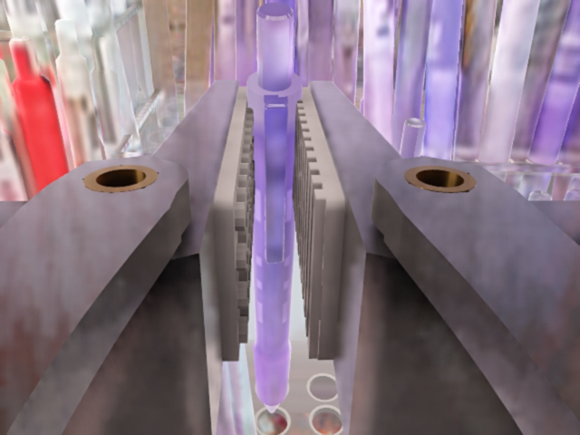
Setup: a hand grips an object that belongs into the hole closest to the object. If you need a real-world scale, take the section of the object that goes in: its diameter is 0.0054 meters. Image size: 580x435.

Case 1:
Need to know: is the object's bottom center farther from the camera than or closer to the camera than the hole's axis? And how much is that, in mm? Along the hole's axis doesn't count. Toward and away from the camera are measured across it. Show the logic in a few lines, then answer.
Bottom at (271, 411), hole at (272, 421)
Gap along the axis ≈ 10.2 mm
Pushed straight in, it lands at (271, 428)
Its miss has a component of 7.5 px closer to the camera
Scale that way ≈ 2.41 px/mm
Offset = 7.5 / 2.41 = 3.1 mm
Answer: closer, 3.1 mm
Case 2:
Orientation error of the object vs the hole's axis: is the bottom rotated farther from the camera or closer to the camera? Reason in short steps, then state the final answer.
Bottom at (271, 411)
50 mm back along its center line: (272, 336)
If it were straight, that would be at (272, 310)
The difference has a component of 24.0 px closer to the camera
At about 2.47 px/mm, that's 24.0 / 2.47 = 9.7 mm
Its top leans asin(9.7 / 50) = 11° that way, so its bottom points farther from the camera
Answer: farther
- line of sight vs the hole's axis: 34°
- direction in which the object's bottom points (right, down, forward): [-0.03, 0.70, 0.71]
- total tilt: 11°
